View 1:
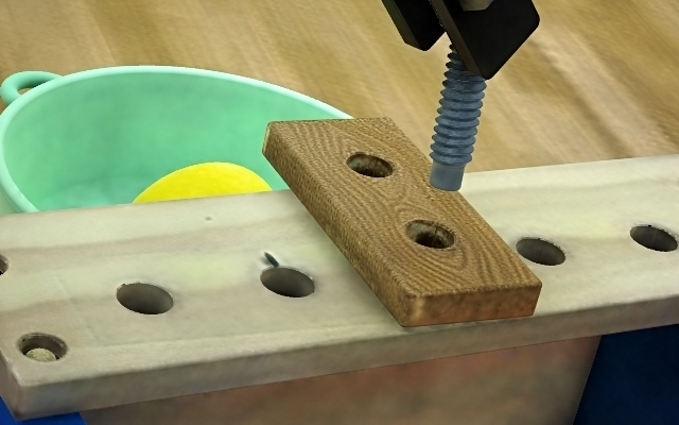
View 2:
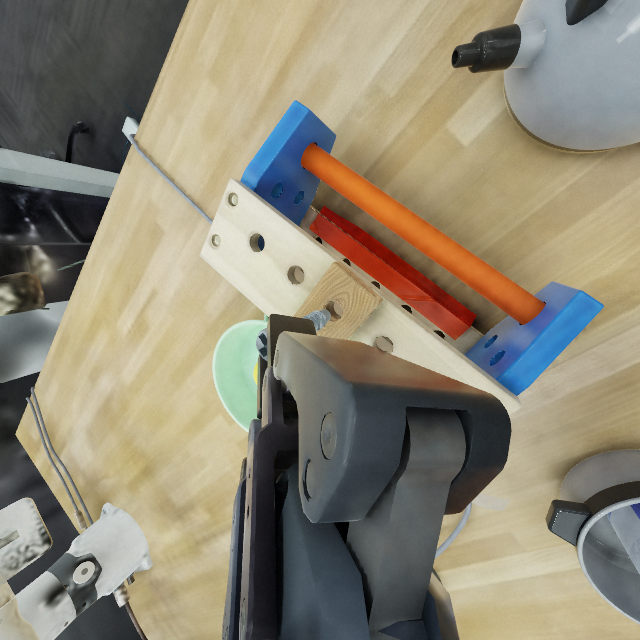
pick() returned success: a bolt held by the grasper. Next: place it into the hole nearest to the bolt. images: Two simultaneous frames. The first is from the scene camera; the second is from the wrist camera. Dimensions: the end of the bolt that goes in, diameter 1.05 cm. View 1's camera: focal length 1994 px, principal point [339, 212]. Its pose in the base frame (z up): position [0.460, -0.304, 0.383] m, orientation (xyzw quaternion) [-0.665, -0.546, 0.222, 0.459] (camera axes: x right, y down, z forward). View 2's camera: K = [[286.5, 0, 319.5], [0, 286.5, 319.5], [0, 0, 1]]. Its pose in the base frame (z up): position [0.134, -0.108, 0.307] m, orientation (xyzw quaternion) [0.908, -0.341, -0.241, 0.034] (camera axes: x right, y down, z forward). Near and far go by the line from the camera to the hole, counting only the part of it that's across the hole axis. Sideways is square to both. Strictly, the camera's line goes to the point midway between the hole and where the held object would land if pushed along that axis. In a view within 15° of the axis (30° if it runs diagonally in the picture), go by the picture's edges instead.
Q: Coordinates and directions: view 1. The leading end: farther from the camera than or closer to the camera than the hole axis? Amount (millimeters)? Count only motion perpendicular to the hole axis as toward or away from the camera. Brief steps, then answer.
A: View 1: leading end at [444, 186], hole at [430, 234]
View 2: leading end at [325, 315], hole at [332, 311]
Let g be the gap along the axis, d the offset away from view 1's camera, and s the offset to the right in view 1
s ≈ 0.4 mm
In view 1 it looks 12.8 mm out along the axis: 0.88 g + 0.48 d = 12.8
In view 2 it looks 5.0 mm out along the axis: 0.42 g + 0.88 d - 0.23 s = 5.0
Solving: g = 15.4 mm, d = -1.6 mm
So: Closer, 1.6 mm
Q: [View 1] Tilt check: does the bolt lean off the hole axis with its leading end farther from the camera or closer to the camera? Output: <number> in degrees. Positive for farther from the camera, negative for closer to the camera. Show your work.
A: Leading end at [444, 186]
30 mm back along its center line: [466, 75]
If it were straight, that would be at [472, 83]
The difference has a component of 8.1 px farther from the camera
At about 1.63 px/mm, that's 8.1 / 1.63 = 5.0 mm
Its tail end leans asin(5.0 / 30) = 10° that way, so its leading end points closer to the camera
So: -10
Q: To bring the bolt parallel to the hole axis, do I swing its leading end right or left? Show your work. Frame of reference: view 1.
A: Leading end at [444, 186]
30 mm back along its center line: [466, 75]
If it were straight, that would be at [472, 83]
The difference has a component of 7.9 px left
At about 3.98 px/mm, that's 7.9 / 3.98 = 2.0 mm
Its tail end leans asin(2.0 / 30) = 4° that way, so its leading end points right
So: Left
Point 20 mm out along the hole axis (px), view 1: [447, 168]
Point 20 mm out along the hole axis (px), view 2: [320, 317]
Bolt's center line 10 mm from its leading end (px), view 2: [316, 320]
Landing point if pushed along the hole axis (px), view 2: [334, 310]
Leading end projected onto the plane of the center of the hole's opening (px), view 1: [430, 237]
